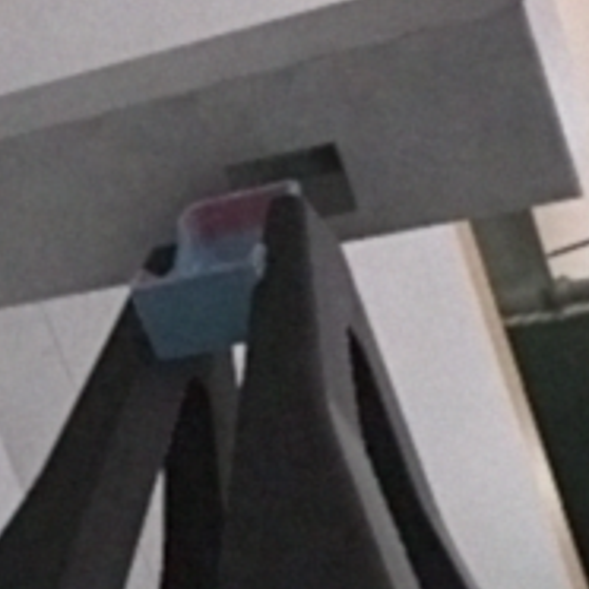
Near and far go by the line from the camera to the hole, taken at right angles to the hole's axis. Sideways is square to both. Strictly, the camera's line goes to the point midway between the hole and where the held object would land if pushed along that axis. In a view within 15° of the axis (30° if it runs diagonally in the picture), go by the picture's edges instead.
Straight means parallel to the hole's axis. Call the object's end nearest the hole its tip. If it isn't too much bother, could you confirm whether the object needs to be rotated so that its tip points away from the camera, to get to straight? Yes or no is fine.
No

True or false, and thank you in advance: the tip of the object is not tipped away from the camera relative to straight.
False

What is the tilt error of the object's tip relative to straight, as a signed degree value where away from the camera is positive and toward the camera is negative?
+4°

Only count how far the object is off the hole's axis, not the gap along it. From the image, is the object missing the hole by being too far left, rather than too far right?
Yes

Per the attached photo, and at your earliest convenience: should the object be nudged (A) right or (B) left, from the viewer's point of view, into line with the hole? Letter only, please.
A
